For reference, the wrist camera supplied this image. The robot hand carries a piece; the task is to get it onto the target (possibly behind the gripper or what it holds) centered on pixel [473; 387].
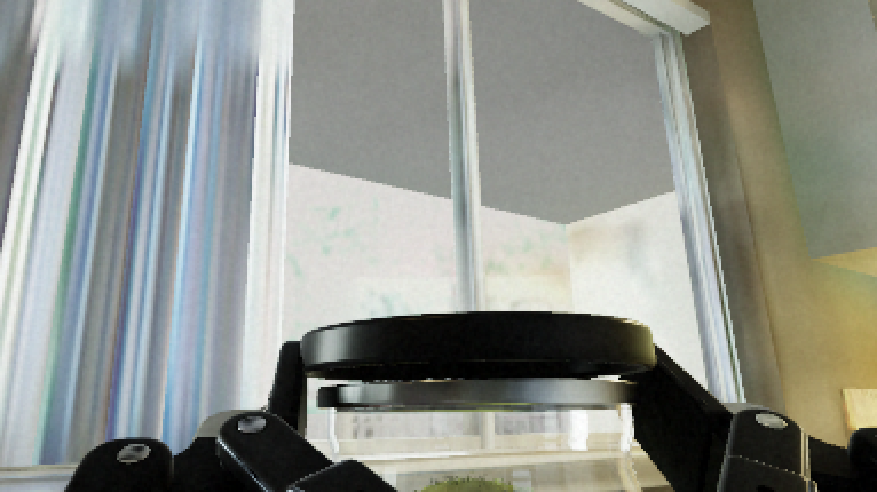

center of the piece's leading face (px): (472, 374)
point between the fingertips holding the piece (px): (458, 355)
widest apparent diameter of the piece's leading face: 357 px
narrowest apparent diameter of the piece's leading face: 22 px
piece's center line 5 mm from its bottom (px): (471, 353)
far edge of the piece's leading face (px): (472, 382)
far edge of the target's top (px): (473, 392)
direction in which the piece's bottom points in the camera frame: [0.01, 0.95, -0.31]
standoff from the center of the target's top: 3 mm
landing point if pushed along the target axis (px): (472, 386)
